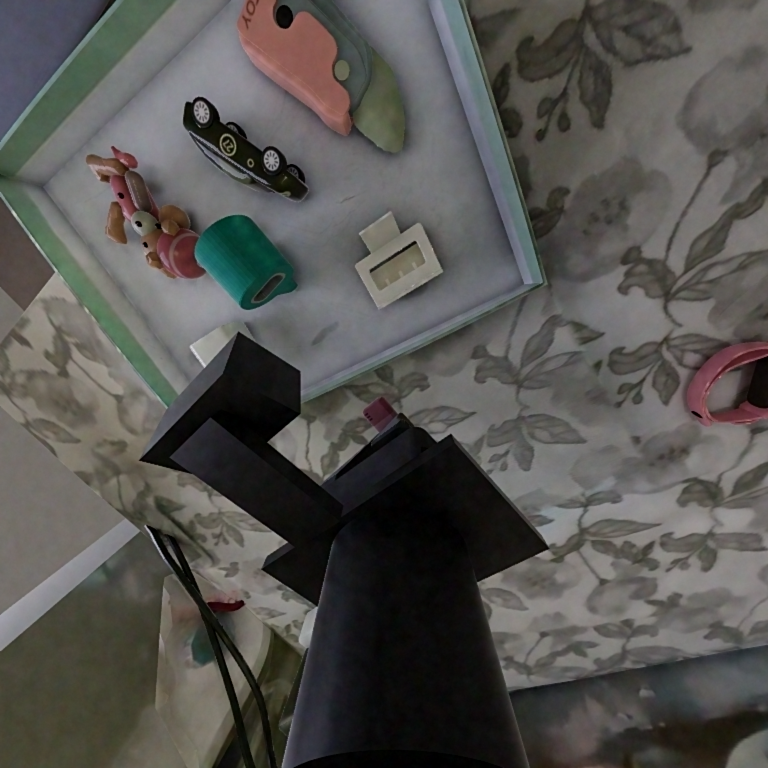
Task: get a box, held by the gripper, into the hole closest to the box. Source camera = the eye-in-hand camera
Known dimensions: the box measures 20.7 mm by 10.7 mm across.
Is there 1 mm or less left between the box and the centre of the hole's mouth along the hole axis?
No
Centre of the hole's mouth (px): (268, 288)
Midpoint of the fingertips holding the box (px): (395, 428)
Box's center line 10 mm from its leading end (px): (379, 413)
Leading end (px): (371, 403)
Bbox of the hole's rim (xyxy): [253, 275, 282, 301]
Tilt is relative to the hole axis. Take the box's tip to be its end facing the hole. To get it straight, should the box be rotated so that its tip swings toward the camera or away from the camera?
Toward the camera
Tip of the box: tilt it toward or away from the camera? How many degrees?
Toward, 4°
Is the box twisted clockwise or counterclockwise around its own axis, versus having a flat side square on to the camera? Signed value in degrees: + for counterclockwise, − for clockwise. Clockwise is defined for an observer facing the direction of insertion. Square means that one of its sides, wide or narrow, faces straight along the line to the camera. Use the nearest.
22
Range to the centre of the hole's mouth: 19.0 cm
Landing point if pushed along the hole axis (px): (272, 293)
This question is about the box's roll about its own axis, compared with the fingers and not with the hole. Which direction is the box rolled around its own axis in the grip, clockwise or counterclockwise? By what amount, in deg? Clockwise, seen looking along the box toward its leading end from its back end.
1° counterclockwise
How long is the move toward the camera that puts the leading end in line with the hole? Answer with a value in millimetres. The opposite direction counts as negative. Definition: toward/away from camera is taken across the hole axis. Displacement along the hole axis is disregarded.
11.3
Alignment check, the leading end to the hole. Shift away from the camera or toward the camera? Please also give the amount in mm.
11.3 mm toward
